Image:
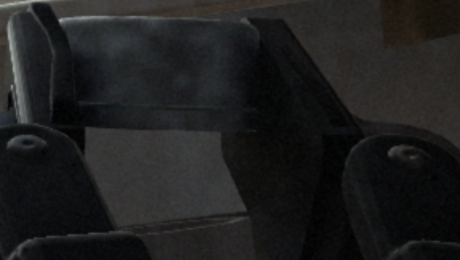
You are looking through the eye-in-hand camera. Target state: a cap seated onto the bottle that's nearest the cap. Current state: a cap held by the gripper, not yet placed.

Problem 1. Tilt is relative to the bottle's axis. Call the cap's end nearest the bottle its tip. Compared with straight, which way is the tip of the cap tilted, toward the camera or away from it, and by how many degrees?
Away from the camera, 3.7°
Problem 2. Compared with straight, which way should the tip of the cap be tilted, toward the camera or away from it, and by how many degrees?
Toward the camera, 3.7°
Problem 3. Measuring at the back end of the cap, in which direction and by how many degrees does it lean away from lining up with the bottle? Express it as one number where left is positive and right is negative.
-9.7°
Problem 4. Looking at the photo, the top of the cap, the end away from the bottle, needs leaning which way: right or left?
left
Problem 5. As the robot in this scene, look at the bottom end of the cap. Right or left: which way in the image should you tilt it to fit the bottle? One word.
right
